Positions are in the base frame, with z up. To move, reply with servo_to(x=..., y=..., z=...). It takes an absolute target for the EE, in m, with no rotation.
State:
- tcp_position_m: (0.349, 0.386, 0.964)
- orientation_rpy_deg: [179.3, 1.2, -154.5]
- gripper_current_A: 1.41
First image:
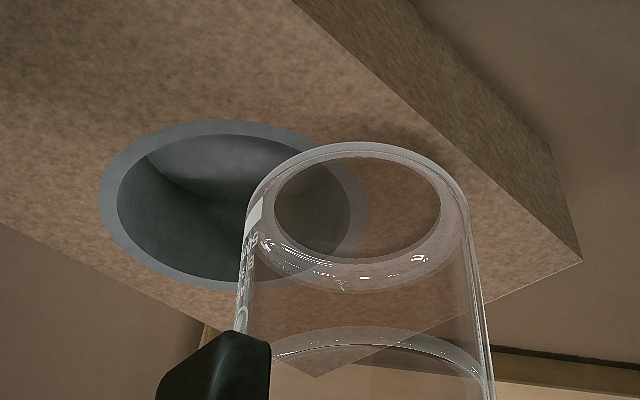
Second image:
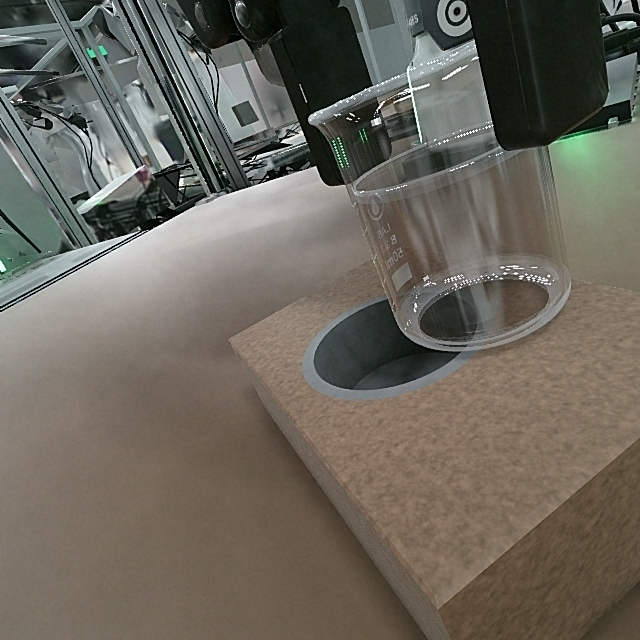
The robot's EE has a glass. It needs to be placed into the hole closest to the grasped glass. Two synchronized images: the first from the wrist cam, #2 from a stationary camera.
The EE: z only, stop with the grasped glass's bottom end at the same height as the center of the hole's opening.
servo_to(x=0.349, y=0.386, z=0.963)
